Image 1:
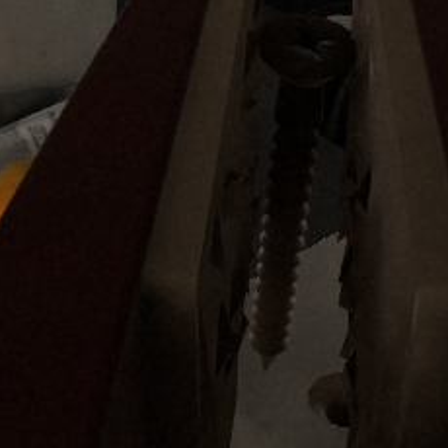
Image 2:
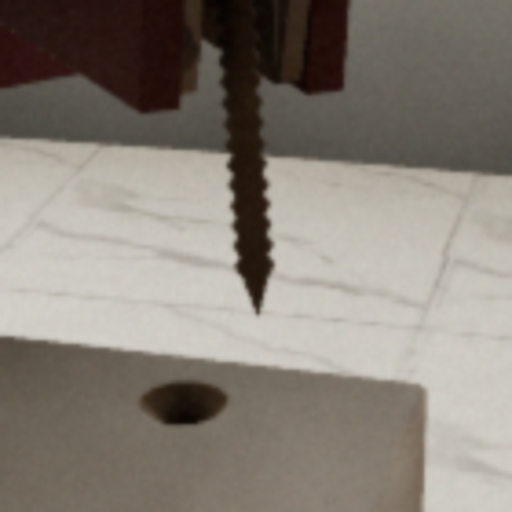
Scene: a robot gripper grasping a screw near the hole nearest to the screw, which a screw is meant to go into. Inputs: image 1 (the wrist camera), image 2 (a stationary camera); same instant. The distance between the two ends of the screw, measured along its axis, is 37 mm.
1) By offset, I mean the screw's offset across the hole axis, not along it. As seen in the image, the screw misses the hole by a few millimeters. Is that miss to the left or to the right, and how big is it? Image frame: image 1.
To the left, 8 mm

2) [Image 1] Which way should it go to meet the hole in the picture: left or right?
Right

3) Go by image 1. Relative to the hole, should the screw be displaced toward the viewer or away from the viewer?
Away from the viewer

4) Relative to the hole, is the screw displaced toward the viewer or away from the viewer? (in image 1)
Toward the viewer

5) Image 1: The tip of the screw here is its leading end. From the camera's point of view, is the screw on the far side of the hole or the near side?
The near side

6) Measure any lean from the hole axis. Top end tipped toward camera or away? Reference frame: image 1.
toward
